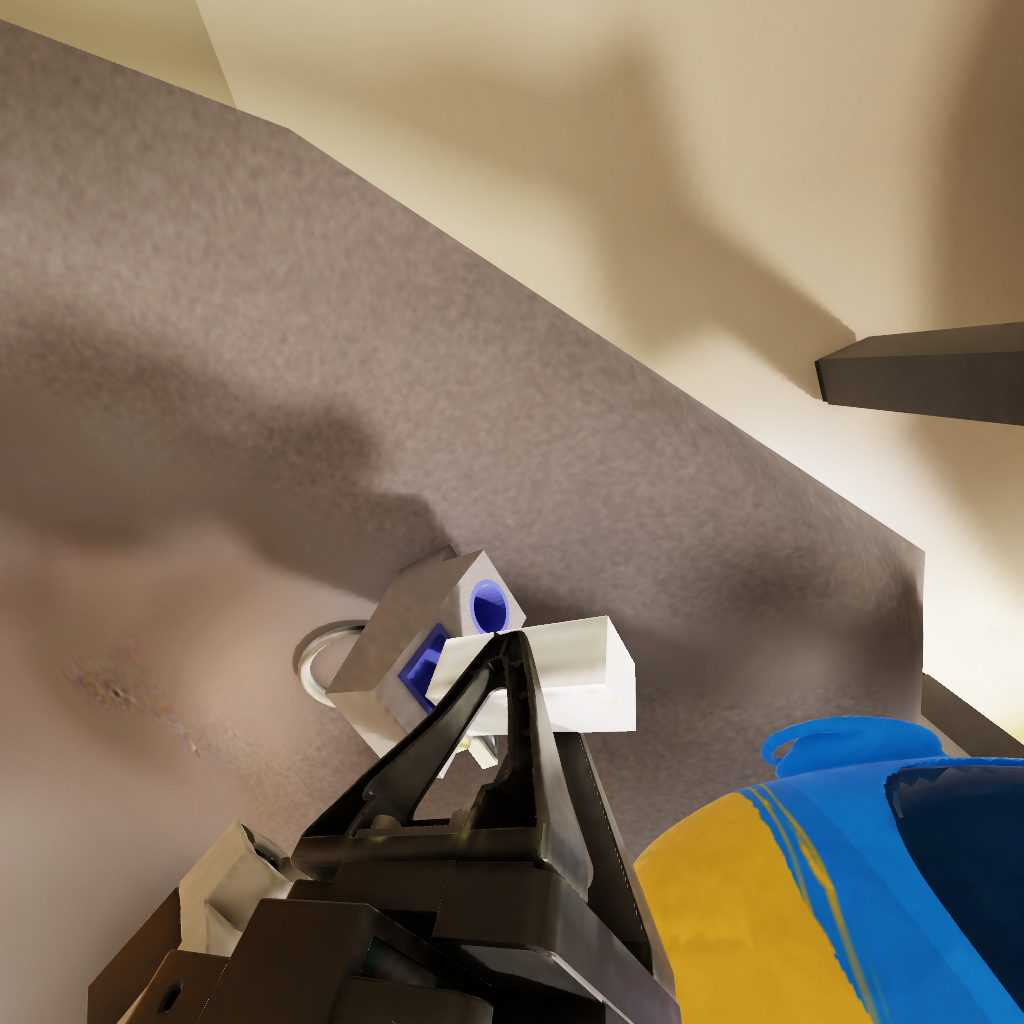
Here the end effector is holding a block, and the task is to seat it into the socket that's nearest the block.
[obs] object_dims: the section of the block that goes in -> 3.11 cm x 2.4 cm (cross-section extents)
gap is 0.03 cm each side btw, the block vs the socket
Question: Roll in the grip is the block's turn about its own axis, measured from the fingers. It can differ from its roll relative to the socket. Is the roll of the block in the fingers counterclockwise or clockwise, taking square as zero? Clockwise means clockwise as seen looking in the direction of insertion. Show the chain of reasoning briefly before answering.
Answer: Across its leading end, its midline runs from [448, 716] to [466, 658]
Square in the fingers, that would run from [446, 715] to [468, 660]
So it's rolled about 6° counterclockwise
So: counterclockwise

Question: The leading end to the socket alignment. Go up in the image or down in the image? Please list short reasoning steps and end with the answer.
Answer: Leading end at [458, 685], socket at [445, 680]
Gap along the axis ≈ 12.3 mm
Pushed straight in, it lands at [436, 687]
Its miss has a component of 6.3 px down in the image
Scale that way ≈ 2.61 px/mm
Offset = 6.3 / 2.61 = 2.4 mm
So: up

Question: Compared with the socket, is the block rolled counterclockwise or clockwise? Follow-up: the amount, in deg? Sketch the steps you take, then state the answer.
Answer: Across its leading end, its midline runs from [448, 716] to [466, 658]
Matched to the socket, that would run from [444, 712] to [469, 662]
So it's rolled about 13° counterclockwise
So: counterclockwise, 13°

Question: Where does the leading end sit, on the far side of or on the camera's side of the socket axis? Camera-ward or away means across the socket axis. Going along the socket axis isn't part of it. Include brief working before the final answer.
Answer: Leading end at [458, 685], socket at [445, 680]
Gap along the axis ≈ 12.3 mm
Pushed straight in, it lands at [436, 687]
Its miss has a component of 8.6 px towards the camera
Scale that way ≈ 1.81 px/mm
Offset = 8.6 / 1.81 = 4.8 mm
So: camera's side

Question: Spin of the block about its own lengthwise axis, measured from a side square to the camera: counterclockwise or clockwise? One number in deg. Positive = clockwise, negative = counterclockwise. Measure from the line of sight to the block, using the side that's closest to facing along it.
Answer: 30

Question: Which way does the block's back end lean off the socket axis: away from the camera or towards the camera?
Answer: away
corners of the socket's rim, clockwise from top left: [440, 631], [478, 683], [450, 732], [406, 676]
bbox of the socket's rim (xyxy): [406, 631, 478, 732]
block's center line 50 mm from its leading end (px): [577, 679]
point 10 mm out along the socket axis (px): [462, 679]
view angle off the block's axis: 53°
